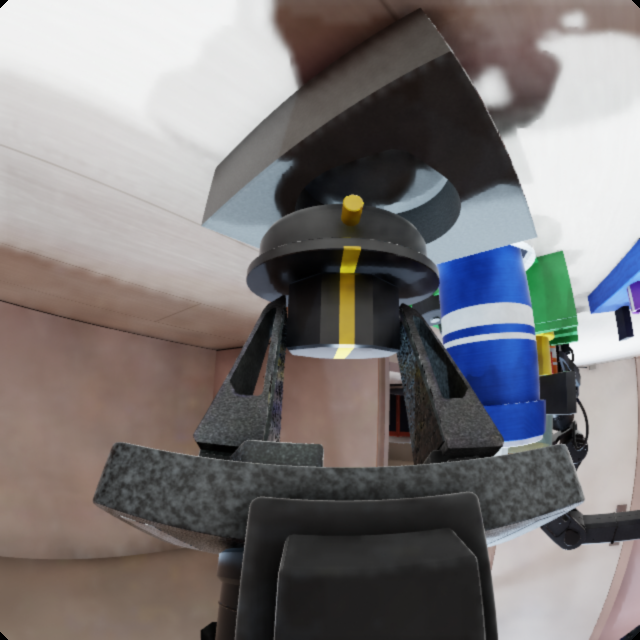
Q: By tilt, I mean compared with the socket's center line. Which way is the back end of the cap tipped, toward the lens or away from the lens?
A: Away from the lens
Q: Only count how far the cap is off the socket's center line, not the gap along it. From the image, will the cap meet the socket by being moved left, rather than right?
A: No
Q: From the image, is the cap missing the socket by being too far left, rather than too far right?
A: Yes
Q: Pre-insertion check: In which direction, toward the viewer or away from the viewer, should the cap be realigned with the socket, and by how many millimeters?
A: Away from the viewer, 10.1 mm
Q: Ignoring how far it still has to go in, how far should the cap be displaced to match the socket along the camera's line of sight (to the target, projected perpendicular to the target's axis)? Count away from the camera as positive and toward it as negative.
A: +10.1 mm
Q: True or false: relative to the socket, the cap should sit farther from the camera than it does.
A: True
